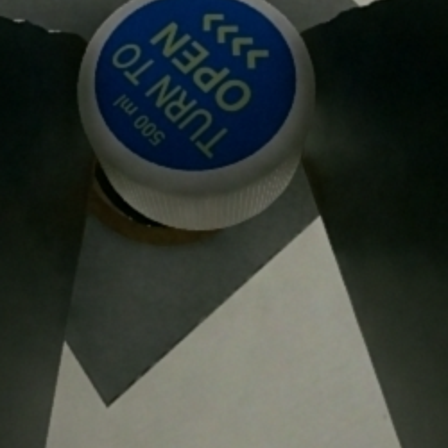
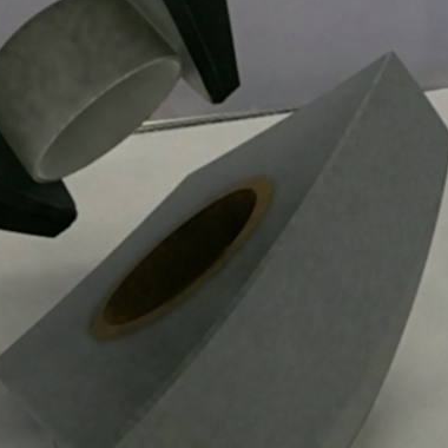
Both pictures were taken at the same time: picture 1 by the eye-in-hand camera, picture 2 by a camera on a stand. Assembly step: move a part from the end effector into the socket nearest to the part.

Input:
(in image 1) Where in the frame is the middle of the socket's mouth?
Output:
x=166, y=133

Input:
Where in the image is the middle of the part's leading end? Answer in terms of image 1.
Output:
x=198, y=123

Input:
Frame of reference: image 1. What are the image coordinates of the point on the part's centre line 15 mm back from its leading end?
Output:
x=194, y=75

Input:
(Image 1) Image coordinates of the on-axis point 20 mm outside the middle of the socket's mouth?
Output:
x=156, y=111

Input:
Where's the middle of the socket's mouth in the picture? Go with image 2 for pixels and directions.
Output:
x=177, y=254

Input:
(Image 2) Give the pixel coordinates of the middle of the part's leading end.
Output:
x=112, y=123

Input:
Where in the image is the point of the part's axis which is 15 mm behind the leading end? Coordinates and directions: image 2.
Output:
x=57, y=56

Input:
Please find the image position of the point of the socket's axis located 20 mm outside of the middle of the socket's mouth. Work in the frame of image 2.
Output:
x=99, y=165

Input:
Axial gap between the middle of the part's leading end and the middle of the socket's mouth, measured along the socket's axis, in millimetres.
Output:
23.8 mm

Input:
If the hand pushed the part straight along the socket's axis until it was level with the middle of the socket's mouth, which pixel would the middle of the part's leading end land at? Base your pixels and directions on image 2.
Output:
x=209, y=235

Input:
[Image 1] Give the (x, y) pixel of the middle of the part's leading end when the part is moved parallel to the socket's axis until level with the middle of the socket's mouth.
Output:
x=202, y=147

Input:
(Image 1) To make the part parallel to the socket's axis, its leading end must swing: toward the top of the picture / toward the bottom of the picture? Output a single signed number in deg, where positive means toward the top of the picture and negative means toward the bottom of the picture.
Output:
13

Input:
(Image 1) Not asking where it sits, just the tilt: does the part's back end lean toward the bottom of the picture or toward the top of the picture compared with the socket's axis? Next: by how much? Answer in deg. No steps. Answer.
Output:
Up, 13 degrees

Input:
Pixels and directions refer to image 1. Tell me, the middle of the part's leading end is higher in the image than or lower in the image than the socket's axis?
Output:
Lower

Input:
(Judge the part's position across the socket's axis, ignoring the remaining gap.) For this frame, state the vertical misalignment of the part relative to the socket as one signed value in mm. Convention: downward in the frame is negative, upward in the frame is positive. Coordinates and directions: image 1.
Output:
-2.7 mm

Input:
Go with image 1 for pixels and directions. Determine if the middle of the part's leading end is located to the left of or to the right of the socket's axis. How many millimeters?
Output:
Right, 6.6 mm
